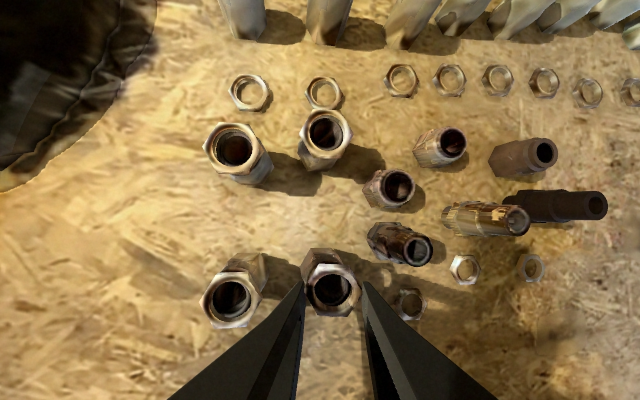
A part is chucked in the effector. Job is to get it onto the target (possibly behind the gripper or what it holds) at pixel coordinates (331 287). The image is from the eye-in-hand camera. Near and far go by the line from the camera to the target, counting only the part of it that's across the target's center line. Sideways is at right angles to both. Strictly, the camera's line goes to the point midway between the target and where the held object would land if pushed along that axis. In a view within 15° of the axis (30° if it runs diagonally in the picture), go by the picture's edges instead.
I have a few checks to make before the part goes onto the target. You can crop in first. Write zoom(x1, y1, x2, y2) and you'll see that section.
zoom(280, 240, 380, 340)
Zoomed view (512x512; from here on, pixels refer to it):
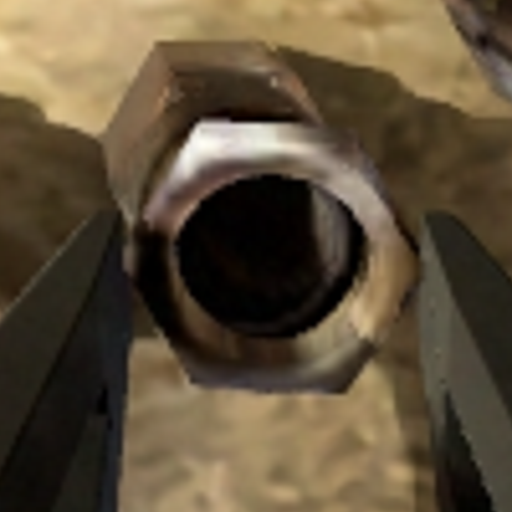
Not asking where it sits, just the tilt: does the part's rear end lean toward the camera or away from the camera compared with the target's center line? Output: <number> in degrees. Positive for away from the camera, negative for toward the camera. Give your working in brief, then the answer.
Leading end at [272, 248]
10 mm back along its center line: [273, 308]
If it were straight, that would be at [294, 290]
The difference has a component of 6.4 px away from the camera
At about 11.22 px/mm, that's 6.4 / 11.22 = 0.6 mm
Its rear end leans asin(0.6 / 10) = 3° that way, so its leading end points toward the camera
Answer: 3
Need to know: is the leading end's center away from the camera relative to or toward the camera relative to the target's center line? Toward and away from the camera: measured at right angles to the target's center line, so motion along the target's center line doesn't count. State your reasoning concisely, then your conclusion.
Leading end at [272, 248], target at [264, 241]
Gap along the axis ≈ 6.3 mm
Pushed straight on, it lands at [260, 225]
Its miss has a component of 15.3 px toward the camera
Scale that way ≈ 9.62 px/mm
Offset = 15.3 / 9.62 = 1.6 mm
Answer: Toward
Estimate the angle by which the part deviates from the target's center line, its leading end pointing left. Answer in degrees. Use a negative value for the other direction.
-14
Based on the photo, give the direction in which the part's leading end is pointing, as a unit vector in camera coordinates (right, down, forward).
[0.06, -0.12, 0.99]
